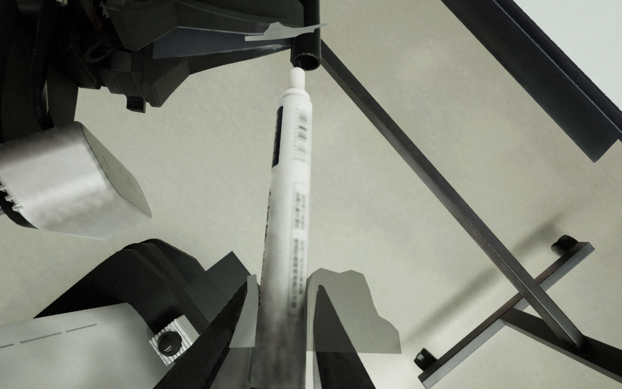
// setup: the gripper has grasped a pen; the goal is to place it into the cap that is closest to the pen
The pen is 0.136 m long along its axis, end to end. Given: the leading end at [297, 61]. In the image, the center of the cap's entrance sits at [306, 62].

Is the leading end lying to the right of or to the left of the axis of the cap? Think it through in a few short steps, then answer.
Leading end at [297, 61], cap at [306, 62]
Gap along the axis ≈ 2.3 mm
Pushed straight in, it lands at [297, 56]
Its miss has a component of 8.6 px left
Scale that way ≈ 2.11 px/mm
Offset = 8.6 / 2.11 = 4.1 mm
Final answer: Left

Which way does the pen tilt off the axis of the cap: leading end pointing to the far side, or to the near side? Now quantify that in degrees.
15° to the far side

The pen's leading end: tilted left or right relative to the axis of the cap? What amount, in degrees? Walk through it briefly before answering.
Leading end at [297, 61]
50 mm back along its center line: [292, 150]
If it were straight, that would be at [294, 164]
The difference has a component of 1.7 px left
At about 2.4 px/mm, that's 1.7 / 2.4 = 0.7 mm
Its back end leans asin(0.7 / 50) = 1° that way, so its leading end points right
Final answer: 1° right

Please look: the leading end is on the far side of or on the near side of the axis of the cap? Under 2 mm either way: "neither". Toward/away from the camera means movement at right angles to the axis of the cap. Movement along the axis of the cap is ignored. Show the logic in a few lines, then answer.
Leading end at [297, 61], cap at [306, 62]
Gap along the axis ≈ 2.3 mm
Pushed straight in, it lands at [297, 56]
Its miss has a component of 5.5 px to the near side
Scale that way ≈ 1.26 px/mm
Offset = 5.5 / 1.26 = 4.4 mm
Final answer: Near side

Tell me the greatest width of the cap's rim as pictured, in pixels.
24

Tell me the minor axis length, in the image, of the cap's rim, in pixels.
14

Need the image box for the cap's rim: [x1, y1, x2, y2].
[294, 55, 318, 69]

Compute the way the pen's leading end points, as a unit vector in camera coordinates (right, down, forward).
[0.02, -0.90, 0.44]
